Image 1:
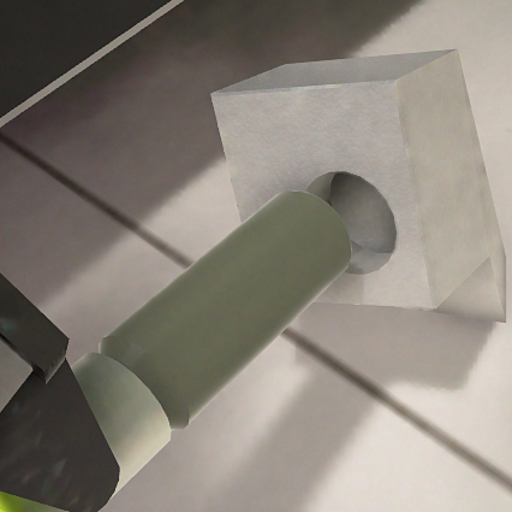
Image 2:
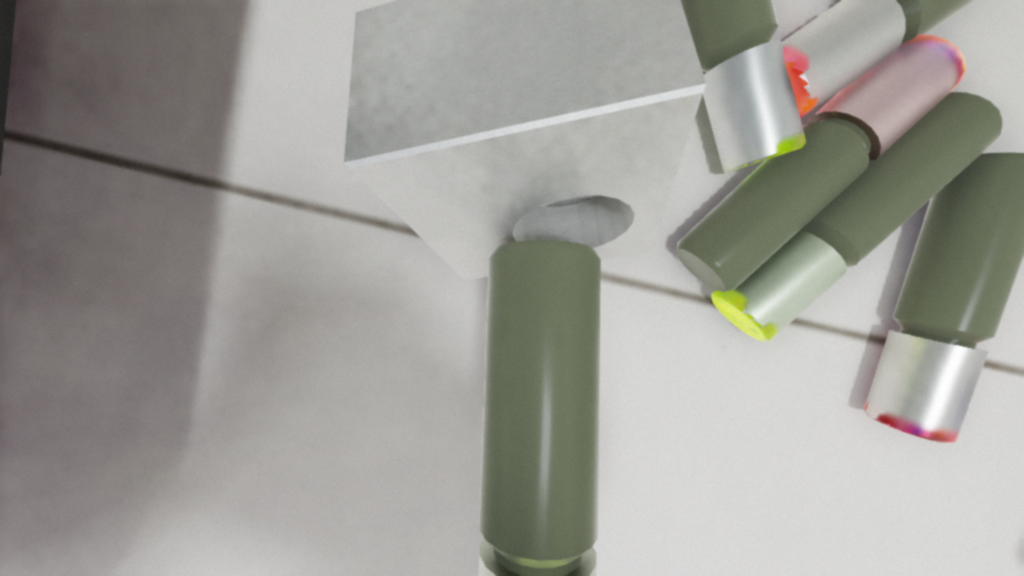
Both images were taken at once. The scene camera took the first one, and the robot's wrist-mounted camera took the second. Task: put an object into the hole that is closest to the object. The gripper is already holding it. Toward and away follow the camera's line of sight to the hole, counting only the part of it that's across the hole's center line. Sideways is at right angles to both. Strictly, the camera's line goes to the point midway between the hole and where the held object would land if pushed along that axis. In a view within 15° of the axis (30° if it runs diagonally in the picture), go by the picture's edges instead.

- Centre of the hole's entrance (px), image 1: (347, 223)
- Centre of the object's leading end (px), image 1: (315, 229)
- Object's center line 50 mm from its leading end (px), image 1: (129, 396)
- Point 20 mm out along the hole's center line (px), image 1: (291, 263)
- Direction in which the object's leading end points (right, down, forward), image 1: [0.53, -0.54, 0.66]
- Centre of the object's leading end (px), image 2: (544, 250)
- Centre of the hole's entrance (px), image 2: (572, 228)
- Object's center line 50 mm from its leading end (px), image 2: (537, 544)
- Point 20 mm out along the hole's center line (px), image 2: (587, 337)
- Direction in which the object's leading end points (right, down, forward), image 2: [0.03, -1.00, 0.09]
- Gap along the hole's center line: 3.5 mm
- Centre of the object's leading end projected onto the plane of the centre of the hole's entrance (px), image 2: (542, 233)
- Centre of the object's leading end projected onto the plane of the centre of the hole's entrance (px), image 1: (324, 222)
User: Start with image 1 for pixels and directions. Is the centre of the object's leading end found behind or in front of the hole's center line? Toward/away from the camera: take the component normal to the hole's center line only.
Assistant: Behind
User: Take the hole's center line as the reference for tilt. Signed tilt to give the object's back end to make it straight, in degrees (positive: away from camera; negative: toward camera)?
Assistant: -14°
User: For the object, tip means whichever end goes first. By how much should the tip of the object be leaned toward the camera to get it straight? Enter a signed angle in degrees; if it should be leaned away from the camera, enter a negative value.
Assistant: -14°
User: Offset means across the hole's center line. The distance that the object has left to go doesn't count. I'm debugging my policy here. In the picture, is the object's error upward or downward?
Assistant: Upward
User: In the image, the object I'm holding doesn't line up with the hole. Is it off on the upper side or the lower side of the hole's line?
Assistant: upper
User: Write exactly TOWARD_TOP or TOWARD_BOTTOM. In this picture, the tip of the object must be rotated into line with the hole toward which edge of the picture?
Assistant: TOWARD_BOTTOM
